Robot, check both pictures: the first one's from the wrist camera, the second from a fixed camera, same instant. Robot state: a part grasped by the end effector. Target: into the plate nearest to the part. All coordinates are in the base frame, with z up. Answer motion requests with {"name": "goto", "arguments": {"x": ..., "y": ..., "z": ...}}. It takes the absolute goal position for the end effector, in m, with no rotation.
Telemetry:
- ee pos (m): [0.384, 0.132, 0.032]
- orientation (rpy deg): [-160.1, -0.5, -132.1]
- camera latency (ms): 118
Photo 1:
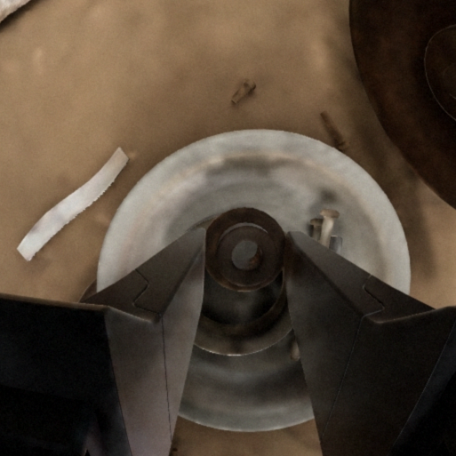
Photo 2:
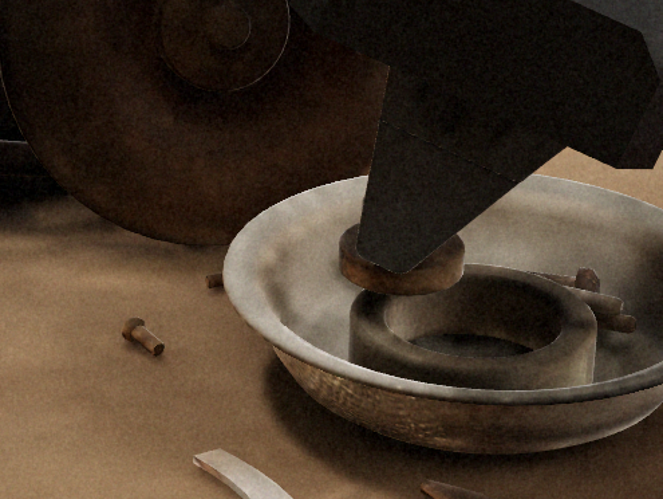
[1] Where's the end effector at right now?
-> [0.384, 0.132, 0.032]

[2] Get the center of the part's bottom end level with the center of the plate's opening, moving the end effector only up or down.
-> {"name": "goto", "arguments": {"x": 0.384, "y": 0.132, "z": 0.031}}

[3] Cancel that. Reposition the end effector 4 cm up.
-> {"name": "goto", "arguments": {"x": 0.384, "y": 0.132, "z": 0.072}}
